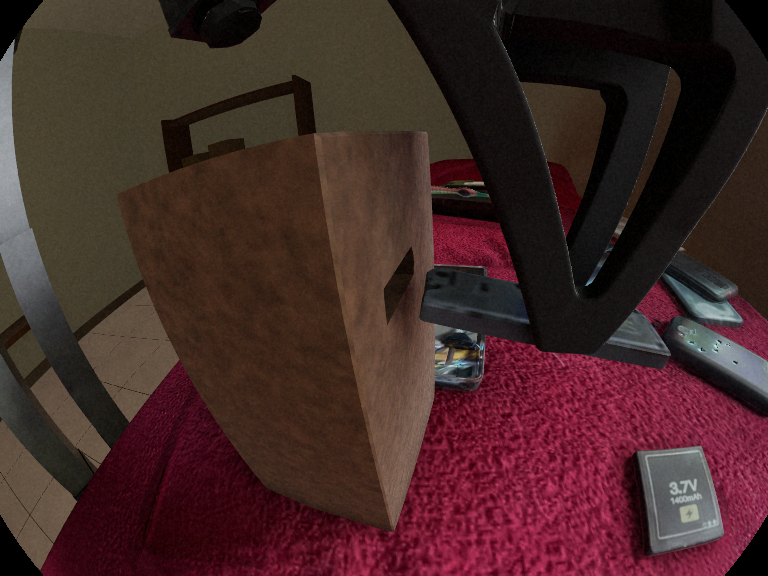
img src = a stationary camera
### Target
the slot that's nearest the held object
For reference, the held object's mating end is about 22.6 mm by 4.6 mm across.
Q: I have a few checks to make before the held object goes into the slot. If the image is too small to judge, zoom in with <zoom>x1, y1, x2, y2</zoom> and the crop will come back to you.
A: <zoom>318, 90, 768, 540</zoom>
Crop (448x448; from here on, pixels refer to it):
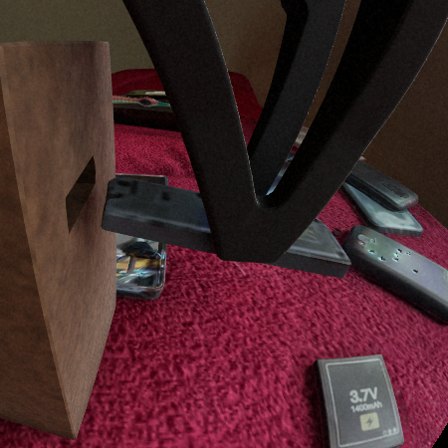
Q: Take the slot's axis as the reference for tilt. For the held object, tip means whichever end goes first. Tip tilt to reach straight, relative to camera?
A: 4° away from the camera.
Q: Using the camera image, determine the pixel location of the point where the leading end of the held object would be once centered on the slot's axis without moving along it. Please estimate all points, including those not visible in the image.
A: (102, 189)
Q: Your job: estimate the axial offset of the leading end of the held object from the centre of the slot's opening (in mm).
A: 4.9 mm
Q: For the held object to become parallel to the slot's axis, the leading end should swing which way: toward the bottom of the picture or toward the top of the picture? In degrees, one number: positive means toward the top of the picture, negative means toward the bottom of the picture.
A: -8
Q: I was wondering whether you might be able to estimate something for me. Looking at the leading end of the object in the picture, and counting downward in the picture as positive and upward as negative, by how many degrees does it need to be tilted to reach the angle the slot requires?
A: +8°
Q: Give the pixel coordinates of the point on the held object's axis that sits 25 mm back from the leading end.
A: (202, 217)
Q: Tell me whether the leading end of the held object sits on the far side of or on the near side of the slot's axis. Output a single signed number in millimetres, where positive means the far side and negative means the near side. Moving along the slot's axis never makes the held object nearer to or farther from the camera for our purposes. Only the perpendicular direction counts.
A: 1.5
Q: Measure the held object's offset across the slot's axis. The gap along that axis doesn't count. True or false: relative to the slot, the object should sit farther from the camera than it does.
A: False
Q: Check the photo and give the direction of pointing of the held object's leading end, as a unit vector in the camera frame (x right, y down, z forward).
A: [-0.95, -0.19, 0.23]
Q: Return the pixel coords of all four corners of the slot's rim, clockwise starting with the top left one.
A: (94, 153), (96, 181), (68, 234), (64, 198)
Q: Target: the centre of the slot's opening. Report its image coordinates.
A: (83, 188)
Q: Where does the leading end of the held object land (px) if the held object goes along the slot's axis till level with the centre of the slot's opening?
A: (84, 196)
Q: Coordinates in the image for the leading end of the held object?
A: (103, 197)
